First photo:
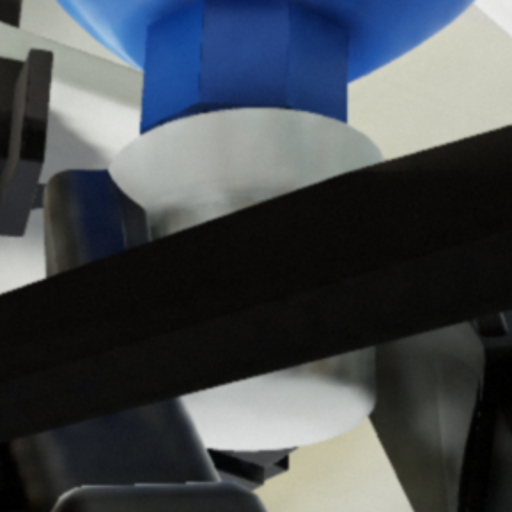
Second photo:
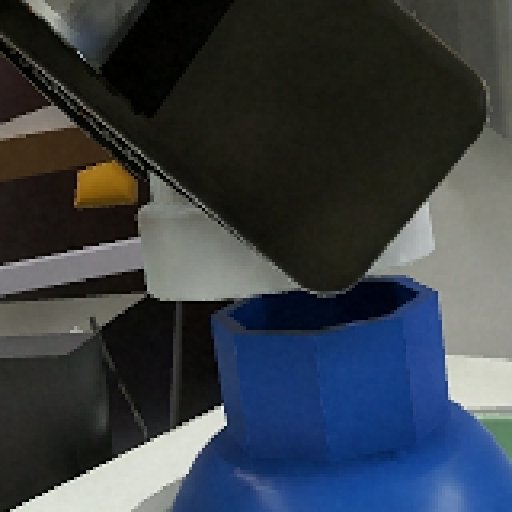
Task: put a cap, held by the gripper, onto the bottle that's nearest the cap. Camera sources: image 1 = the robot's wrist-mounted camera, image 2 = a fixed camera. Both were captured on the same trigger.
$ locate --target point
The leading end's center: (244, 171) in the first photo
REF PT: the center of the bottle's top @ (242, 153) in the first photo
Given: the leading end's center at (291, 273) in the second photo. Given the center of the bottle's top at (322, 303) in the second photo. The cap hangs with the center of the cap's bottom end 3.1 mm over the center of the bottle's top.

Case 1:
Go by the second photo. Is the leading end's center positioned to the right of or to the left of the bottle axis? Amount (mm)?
left, 2.4 mm
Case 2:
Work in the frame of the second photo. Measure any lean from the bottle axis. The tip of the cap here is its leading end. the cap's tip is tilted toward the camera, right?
yes
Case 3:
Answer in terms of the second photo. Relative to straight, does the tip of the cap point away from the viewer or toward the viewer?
toward
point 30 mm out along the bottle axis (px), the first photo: (229, 463)
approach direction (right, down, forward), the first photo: [0.10, -0.88, 0.46]
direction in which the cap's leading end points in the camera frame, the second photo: [0.17, 0.97, 0.15]
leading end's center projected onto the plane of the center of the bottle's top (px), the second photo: (295, 308)
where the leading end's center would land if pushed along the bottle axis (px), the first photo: (245, 141)
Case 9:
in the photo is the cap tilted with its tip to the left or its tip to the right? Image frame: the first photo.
left
